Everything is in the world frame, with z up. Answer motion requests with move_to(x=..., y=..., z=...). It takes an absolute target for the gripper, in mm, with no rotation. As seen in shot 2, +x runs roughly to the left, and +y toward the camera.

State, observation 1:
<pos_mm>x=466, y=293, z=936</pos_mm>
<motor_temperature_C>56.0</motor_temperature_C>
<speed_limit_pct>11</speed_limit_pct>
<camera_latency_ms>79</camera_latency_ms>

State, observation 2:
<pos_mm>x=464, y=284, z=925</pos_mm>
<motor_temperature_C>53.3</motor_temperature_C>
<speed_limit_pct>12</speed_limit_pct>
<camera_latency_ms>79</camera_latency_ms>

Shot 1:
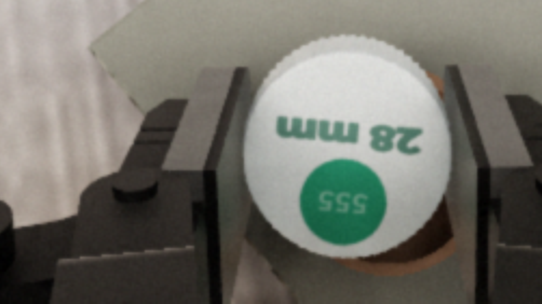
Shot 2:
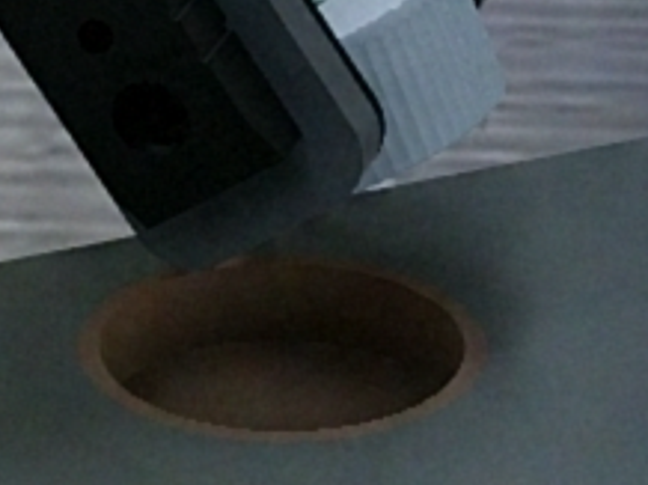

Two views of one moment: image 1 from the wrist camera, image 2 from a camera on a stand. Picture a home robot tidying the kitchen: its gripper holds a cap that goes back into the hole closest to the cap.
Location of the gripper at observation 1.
x=466, y=293, z=936

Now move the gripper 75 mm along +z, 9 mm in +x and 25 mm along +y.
move_to(x=473, y=309, z=1000)

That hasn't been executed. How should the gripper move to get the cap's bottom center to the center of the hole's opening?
move_to(x=468, y=290, z=909)

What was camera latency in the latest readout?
79 ms
